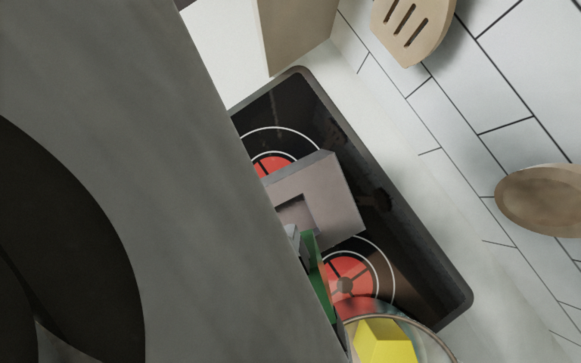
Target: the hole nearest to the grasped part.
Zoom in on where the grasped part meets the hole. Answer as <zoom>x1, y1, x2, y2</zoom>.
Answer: <zoom>200, 150, 350, 300</zoom>
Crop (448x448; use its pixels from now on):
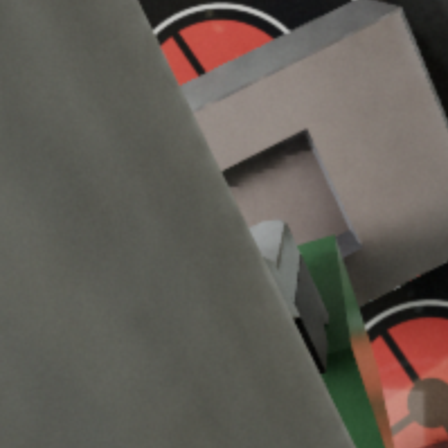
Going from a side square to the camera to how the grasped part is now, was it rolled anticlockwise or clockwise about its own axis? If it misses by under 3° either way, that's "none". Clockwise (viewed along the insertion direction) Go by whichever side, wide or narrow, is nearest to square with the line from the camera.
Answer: anticlockwise
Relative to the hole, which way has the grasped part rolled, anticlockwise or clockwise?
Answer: clockwise
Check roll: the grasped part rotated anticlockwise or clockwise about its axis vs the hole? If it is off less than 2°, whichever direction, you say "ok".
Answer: clockwise
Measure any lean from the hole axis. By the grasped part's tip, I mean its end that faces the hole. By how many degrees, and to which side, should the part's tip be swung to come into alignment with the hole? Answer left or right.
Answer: 11 degrees, left
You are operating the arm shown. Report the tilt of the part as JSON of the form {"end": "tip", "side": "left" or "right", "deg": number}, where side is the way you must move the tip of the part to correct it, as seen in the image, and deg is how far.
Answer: {"end": "tip", "side": "left", "deg": 11}
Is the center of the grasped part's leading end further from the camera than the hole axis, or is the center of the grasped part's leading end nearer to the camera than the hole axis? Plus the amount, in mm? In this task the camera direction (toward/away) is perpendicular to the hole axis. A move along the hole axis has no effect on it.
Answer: further, 9 mm
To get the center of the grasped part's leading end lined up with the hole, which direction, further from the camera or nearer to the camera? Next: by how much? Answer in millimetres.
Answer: nearer, 9 mm
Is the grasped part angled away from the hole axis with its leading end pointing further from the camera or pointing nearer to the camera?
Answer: further
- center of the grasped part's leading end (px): (257, 329)
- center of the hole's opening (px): (248, 234)
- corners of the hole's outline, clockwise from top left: (125, 219), (307, 128), (362, 247), (190, 336)
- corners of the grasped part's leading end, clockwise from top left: (136, 293), (334, 234), (377, 364), (184, 418)
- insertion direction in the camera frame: [-0.17, -0.20, 0.96]
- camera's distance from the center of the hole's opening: 15.2 cm
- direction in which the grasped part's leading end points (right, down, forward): [0.03, -0.19, 0.98]
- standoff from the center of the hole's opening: 20 mm
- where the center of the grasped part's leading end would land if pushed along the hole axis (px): (242, 278)
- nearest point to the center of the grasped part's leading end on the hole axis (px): (264, 278)
